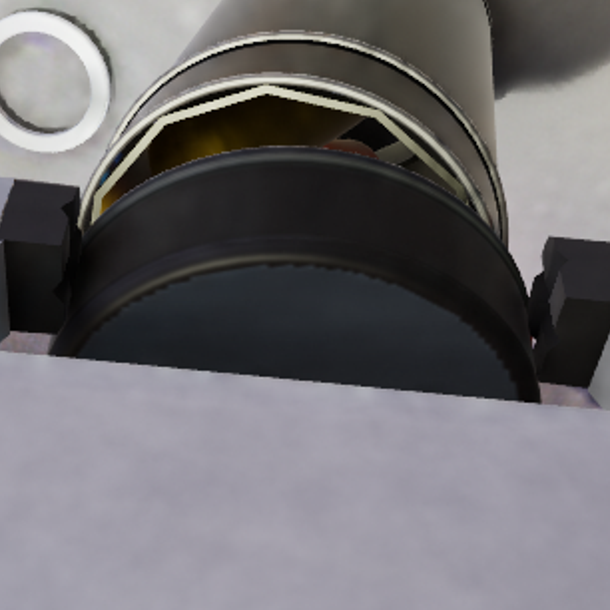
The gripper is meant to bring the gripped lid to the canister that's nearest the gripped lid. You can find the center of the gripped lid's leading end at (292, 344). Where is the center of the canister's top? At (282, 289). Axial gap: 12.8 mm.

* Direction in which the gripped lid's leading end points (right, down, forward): [0.02, -0.69, 0.73]
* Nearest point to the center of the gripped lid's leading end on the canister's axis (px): (272, 321)
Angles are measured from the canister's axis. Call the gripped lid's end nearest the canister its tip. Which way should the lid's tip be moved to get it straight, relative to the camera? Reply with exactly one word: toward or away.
away
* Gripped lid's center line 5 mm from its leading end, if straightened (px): (288, 358)
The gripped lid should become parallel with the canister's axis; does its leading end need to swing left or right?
Right
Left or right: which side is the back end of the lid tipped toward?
Right
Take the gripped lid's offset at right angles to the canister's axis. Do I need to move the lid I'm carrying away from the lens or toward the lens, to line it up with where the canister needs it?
I need to move it toward the lens.
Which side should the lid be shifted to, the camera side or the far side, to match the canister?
The camera side, 3.2 mm.
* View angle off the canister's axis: 27 degrees
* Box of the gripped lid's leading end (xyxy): [55, 144, 530, 498]
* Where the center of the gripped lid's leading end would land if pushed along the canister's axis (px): (301, 312)
